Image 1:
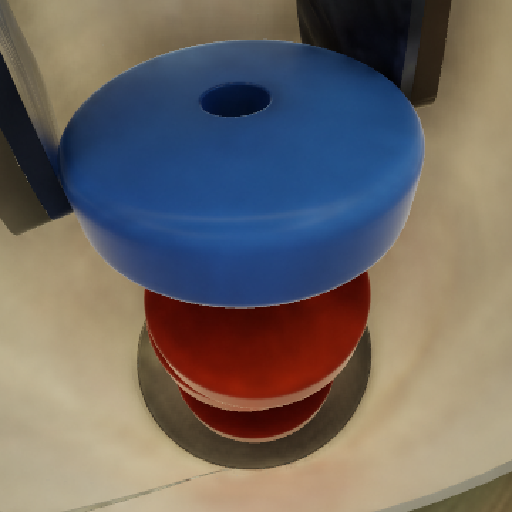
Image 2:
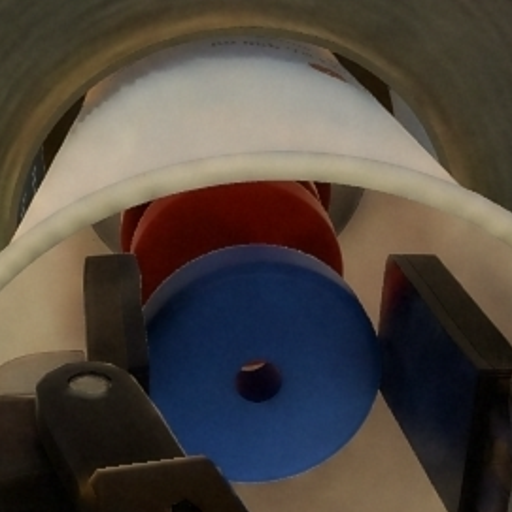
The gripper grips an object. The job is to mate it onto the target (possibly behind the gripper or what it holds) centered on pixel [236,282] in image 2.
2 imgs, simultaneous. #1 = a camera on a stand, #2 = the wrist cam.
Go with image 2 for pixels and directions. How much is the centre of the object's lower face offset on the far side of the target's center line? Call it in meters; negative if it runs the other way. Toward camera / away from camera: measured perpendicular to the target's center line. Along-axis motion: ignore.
-0.0005
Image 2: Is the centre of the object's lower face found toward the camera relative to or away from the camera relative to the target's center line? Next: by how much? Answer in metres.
Toward, 0.0005 m
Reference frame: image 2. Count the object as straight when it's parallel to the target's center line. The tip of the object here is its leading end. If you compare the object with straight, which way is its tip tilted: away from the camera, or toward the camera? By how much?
Away from the camera, 4 degrees
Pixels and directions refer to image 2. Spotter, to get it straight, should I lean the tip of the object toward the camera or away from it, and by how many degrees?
Toward the camera, 4°
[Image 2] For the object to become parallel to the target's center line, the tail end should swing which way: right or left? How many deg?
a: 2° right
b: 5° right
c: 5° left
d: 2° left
c
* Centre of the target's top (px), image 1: (255, 278)
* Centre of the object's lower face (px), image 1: (243, 175)
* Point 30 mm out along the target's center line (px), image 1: (236, 123)
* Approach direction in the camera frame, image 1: [0.23, 0.47, 0.86]
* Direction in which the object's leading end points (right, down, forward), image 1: [0.19, 0.56, 0.81]
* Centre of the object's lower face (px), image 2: (248, 350)
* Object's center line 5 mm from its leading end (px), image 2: (253, 365)
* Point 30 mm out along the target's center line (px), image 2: (252, 381)
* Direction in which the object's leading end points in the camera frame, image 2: [-0.03, -0.35, 0.94]
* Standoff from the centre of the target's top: 0.0221 m
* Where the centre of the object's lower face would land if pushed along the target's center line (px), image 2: (237, 280)
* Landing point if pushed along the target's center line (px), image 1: (254, 275)
